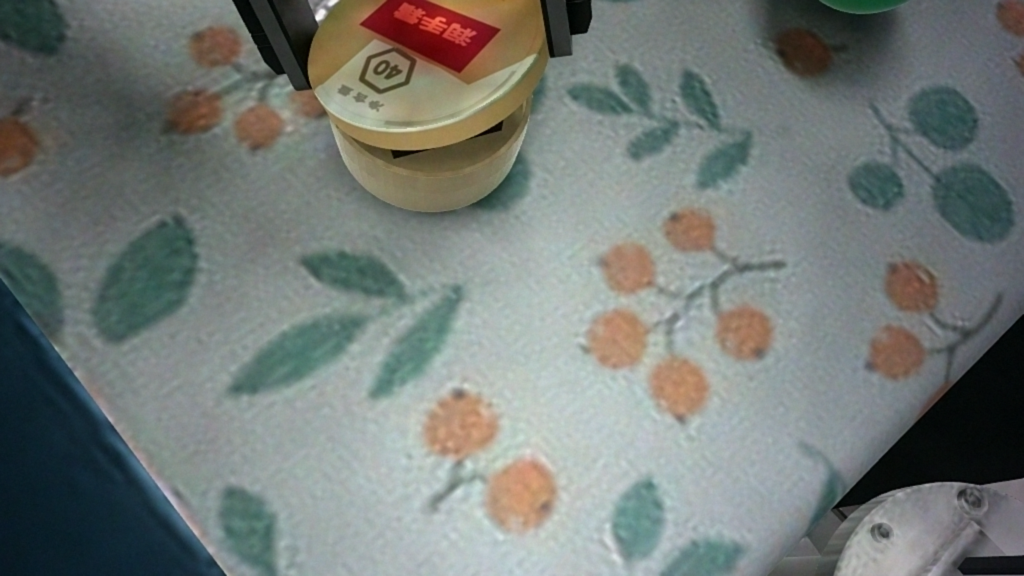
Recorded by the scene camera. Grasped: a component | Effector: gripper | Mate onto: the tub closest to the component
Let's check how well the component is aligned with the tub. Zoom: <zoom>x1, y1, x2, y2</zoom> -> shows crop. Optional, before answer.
<zoom>230, 0, 640, 410</zoom>
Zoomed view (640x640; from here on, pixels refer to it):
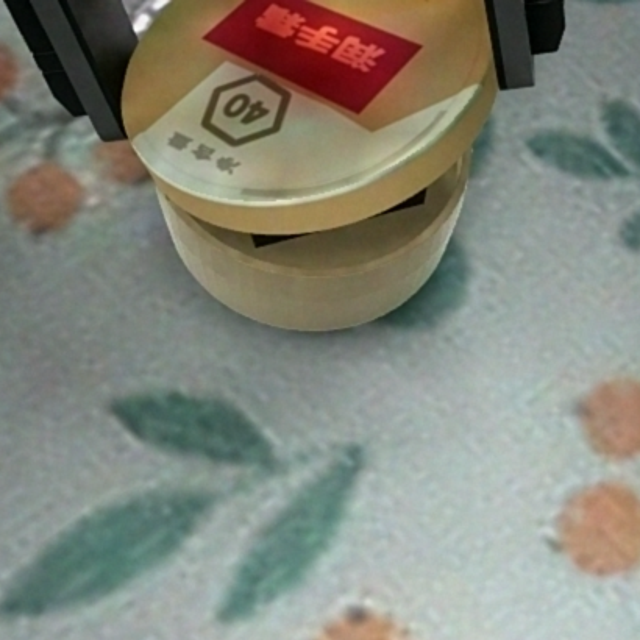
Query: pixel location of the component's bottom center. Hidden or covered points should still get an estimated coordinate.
(317, 92)
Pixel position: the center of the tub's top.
(312, 135)
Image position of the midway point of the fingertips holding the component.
(321, 96)
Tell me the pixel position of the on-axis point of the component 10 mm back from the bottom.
(303, 53)
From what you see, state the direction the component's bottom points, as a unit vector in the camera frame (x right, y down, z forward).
[0.18, 0.50, 0.85]
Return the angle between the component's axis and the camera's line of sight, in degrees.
50.1 degrees
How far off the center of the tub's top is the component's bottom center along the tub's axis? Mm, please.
13 mm
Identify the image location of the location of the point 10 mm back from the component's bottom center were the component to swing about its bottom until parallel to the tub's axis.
(318, 59)
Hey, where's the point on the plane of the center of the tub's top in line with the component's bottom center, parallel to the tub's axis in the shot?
(316, 132)
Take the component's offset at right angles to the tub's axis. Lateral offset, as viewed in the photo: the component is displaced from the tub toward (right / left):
Right
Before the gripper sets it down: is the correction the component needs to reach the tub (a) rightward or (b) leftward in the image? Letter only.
b
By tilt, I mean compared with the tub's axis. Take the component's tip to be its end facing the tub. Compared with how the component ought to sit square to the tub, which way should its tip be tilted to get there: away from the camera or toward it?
Away from the camera
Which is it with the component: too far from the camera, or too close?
Too far from the camera, 1 mm.
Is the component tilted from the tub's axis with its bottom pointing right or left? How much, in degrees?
Right, 16.7 degrees
